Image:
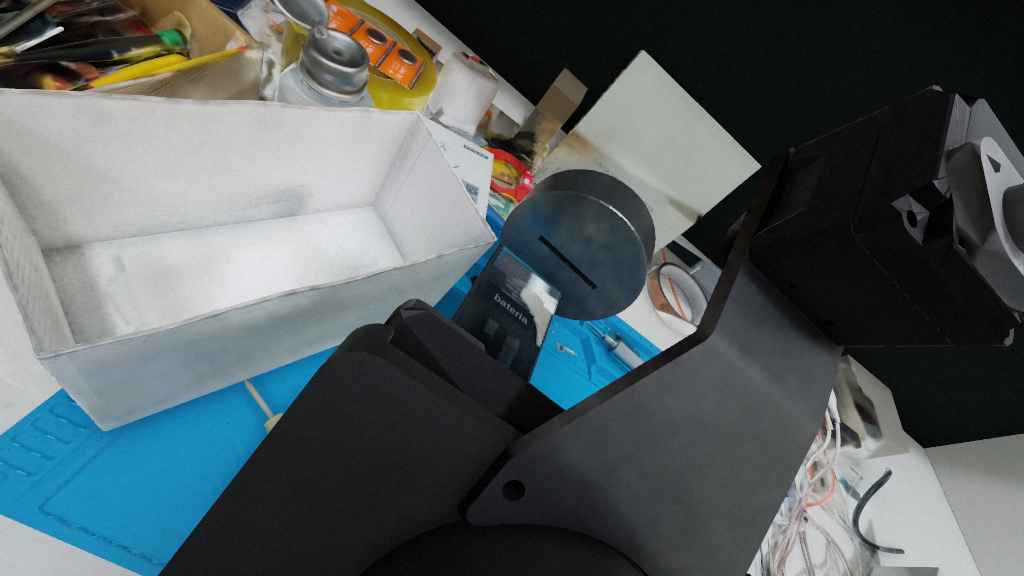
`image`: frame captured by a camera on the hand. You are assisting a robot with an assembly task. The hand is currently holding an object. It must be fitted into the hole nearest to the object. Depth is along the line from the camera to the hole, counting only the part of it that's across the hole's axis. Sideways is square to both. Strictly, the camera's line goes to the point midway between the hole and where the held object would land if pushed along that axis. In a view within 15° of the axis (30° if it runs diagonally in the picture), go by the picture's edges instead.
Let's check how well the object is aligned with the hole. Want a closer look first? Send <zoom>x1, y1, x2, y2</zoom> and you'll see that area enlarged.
<zoom>450, 160, 650, 360</zoom>
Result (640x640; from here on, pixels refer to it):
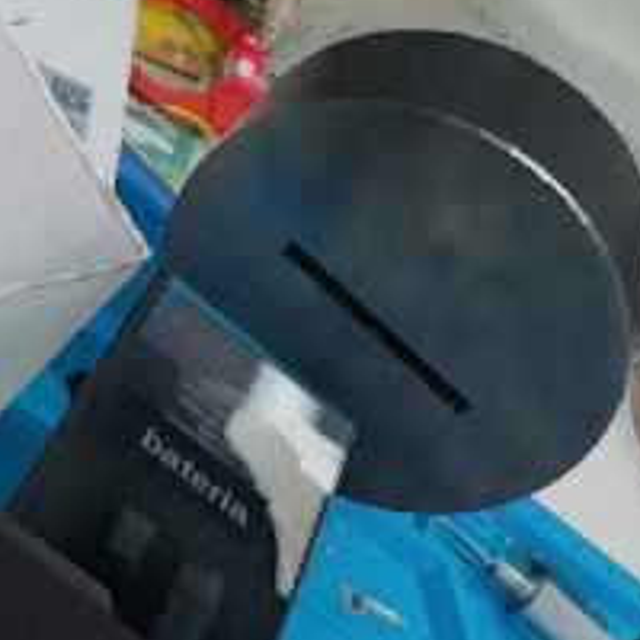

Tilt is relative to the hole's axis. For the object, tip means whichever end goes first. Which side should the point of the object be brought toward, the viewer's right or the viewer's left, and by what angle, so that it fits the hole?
The viewer's right, 5°
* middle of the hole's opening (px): [377, 329]
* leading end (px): [258, 349]
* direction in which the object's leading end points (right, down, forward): [0.32, -0.61, 0.73]
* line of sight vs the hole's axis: 37°
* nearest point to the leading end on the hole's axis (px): [340, 395]
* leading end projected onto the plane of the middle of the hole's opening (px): [301, 286]
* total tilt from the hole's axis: 5°
